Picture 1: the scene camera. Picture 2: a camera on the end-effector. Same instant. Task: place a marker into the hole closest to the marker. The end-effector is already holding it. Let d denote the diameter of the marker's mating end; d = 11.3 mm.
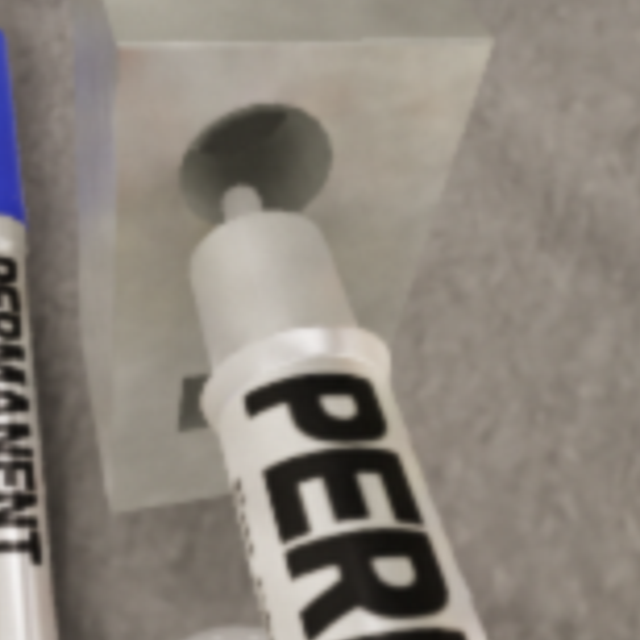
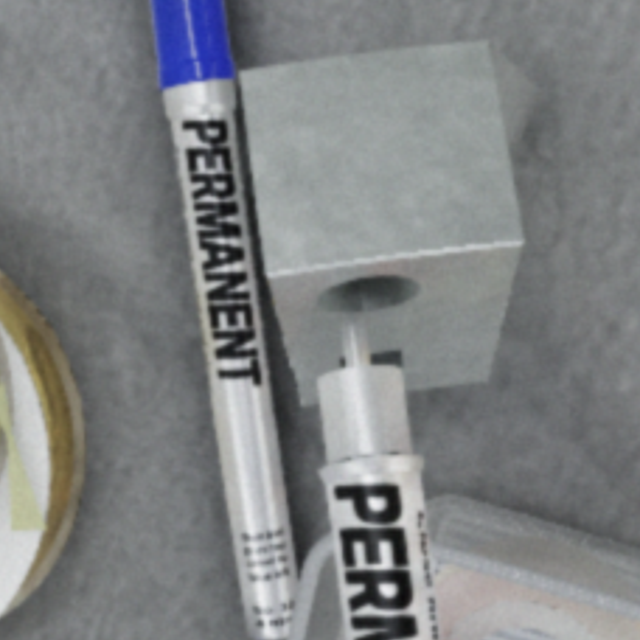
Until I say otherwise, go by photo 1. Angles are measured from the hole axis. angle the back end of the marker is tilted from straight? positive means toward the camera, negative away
-3°
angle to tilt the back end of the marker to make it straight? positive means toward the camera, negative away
+3°
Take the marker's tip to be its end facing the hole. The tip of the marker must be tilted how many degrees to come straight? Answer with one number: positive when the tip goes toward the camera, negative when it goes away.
-3°
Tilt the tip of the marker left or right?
Left
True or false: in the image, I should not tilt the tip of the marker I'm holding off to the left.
False
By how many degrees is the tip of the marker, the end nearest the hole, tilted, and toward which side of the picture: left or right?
2° to the right
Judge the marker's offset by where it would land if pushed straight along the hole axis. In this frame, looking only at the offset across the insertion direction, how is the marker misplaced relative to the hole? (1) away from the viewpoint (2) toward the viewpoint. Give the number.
2
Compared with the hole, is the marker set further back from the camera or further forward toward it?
Further forward
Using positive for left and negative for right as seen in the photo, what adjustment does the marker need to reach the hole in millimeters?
-2 mm
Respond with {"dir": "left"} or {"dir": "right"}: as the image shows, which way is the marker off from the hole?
{"dir": "left"}
